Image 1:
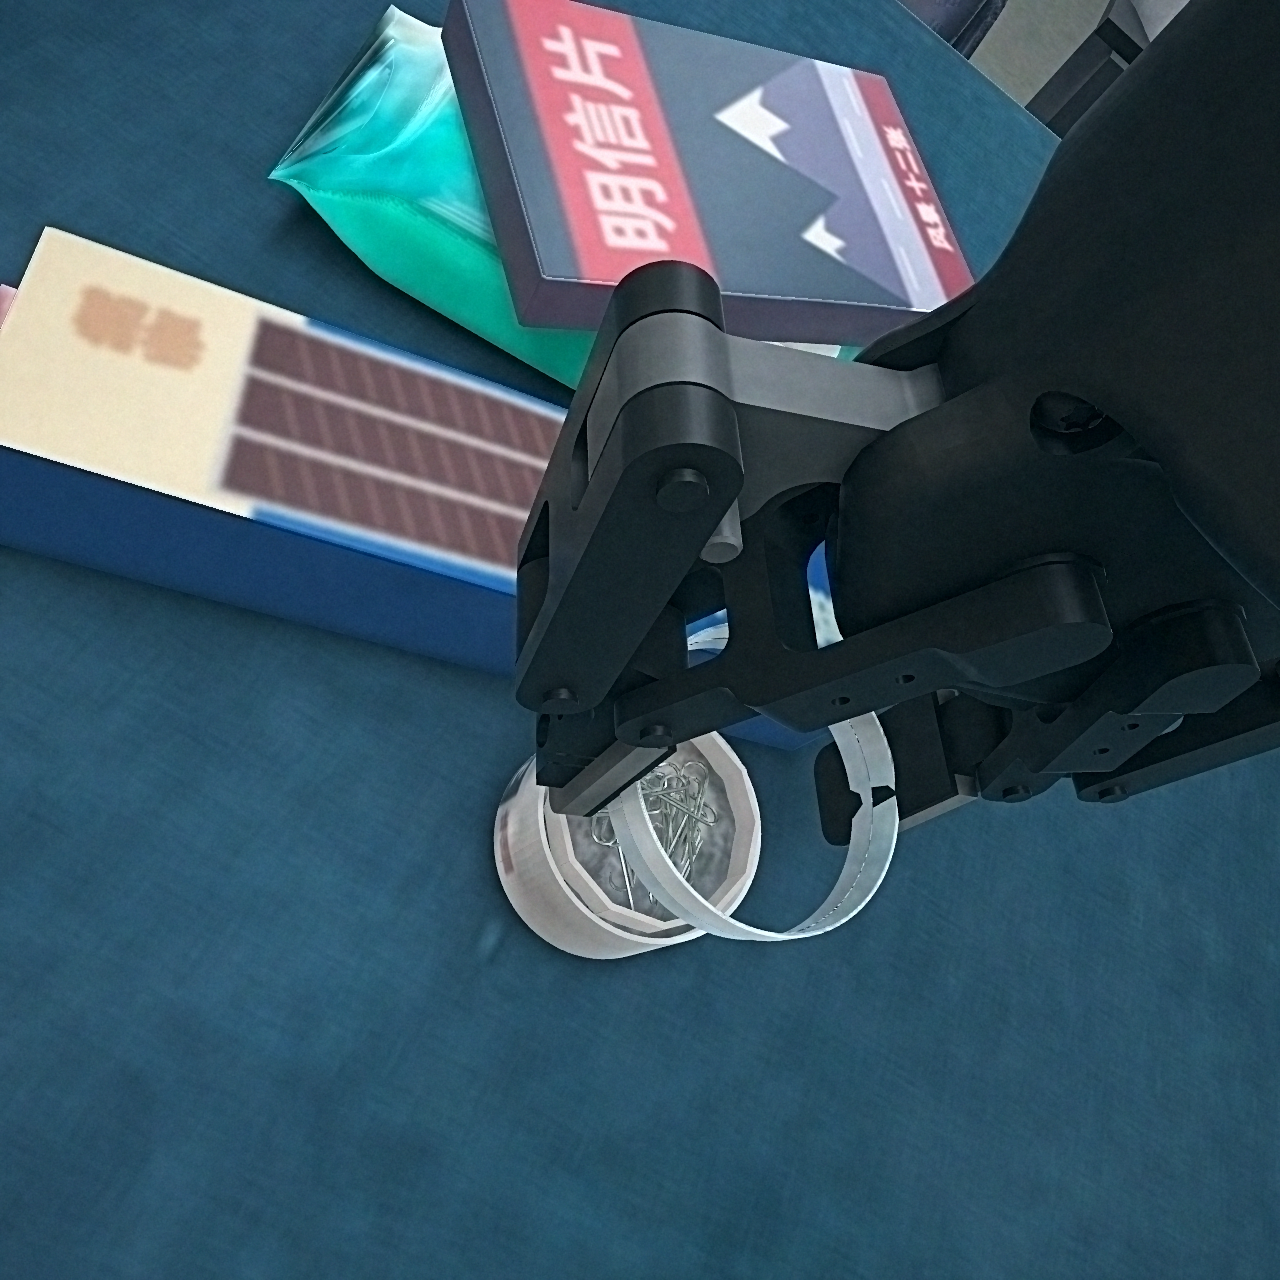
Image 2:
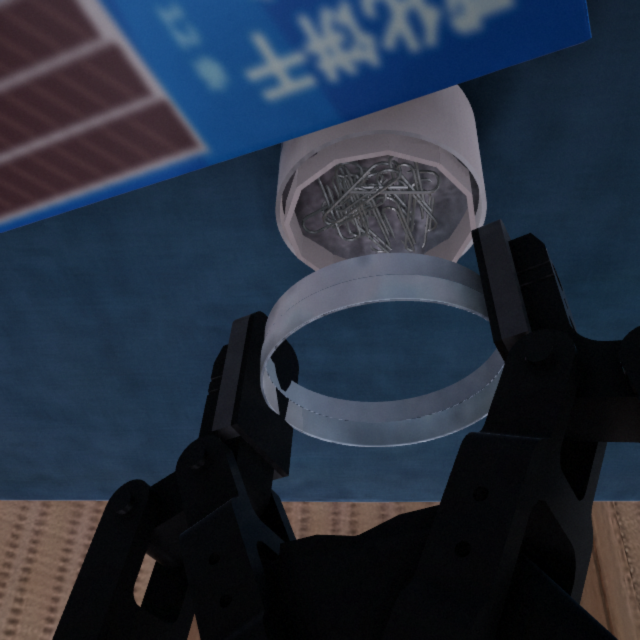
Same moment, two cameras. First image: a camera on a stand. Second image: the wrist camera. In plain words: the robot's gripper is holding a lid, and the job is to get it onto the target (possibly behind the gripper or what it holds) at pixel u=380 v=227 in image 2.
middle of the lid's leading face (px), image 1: (735, 786)
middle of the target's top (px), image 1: (663, 811)
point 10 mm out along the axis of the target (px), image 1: (683, 801)
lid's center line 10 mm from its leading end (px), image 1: (765, 775)
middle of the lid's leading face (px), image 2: (384, 336)
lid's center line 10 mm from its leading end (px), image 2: (387, 370)
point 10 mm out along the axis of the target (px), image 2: (380, 255)
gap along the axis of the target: 34 mm
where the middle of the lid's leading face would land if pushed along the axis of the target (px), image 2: (381, 235)
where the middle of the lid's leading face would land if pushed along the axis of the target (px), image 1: (659, 823)

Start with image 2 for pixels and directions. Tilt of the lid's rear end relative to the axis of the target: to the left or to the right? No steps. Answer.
right

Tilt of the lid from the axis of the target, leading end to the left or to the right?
left

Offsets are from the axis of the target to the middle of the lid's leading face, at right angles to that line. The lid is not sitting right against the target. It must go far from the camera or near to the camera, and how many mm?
Near to the camera, by 3 mm.

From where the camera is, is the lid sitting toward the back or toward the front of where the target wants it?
back

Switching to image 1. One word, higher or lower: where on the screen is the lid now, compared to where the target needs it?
lower
